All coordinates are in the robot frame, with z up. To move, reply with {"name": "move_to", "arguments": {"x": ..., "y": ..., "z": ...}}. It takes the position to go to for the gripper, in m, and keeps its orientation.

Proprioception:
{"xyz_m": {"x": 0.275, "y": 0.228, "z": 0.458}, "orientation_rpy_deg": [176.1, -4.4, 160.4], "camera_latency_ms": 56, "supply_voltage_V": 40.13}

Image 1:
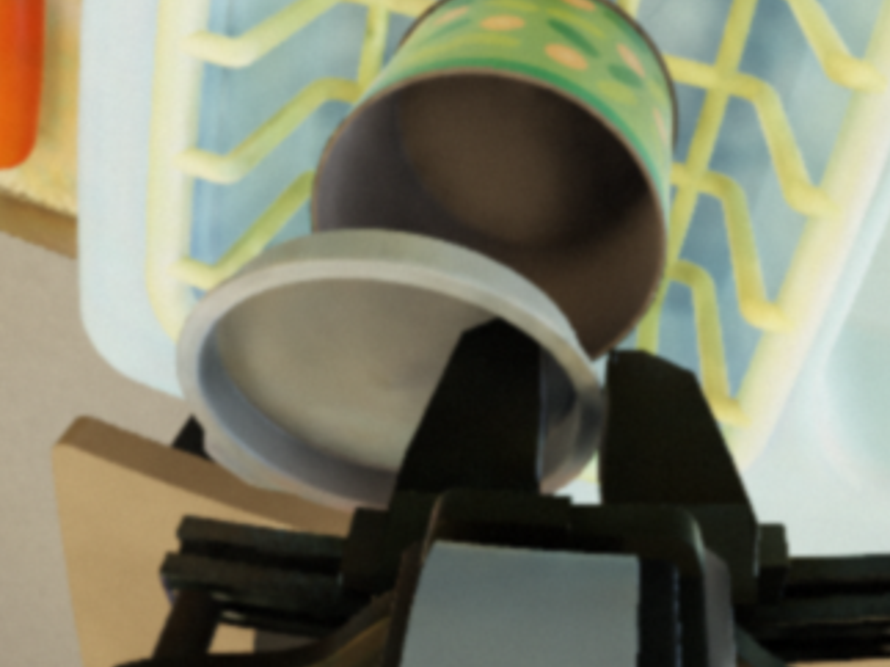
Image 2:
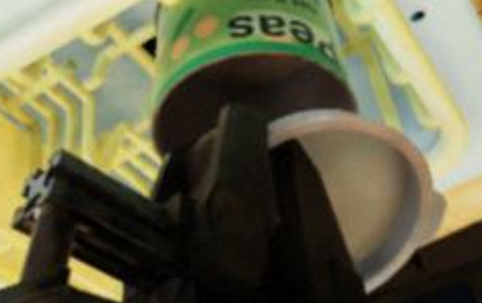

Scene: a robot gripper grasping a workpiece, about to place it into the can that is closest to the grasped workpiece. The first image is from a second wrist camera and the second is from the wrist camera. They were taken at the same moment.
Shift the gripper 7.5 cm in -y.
{"name": "move_to", "arguments": {"x": 0.275, "y": 0.153, "z": 0.458}}

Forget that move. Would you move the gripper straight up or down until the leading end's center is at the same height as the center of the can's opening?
{"name": "move_to", "arguments": {"x": 0.275, "y": 0.228, "z": 0.431}}
